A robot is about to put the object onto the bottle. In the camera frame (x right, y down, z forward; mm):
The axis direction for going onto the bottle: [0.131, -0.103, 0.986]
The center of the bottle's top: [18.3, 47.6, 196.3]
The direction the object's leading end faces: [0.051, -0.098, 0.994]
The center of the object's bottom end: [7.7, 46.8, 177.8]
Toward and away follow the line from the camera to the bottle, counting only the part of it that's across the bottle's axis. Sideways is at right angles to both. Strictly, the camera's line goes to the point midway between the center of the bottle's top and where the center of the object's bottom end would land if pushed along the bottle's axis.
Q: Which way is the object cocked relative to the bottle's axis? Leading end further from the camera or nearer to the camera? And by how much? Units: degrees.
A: Further, 1°

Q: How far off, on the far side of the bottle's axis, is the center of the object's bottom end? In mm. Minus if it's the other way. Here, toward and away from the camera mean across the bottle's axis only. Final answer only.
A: -1

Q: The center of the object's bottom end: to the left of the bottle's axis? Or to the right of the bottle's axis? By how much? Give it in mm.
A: Left, 8 mm

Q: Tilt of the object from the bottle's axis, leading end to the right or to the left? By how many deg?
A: Left, 4°
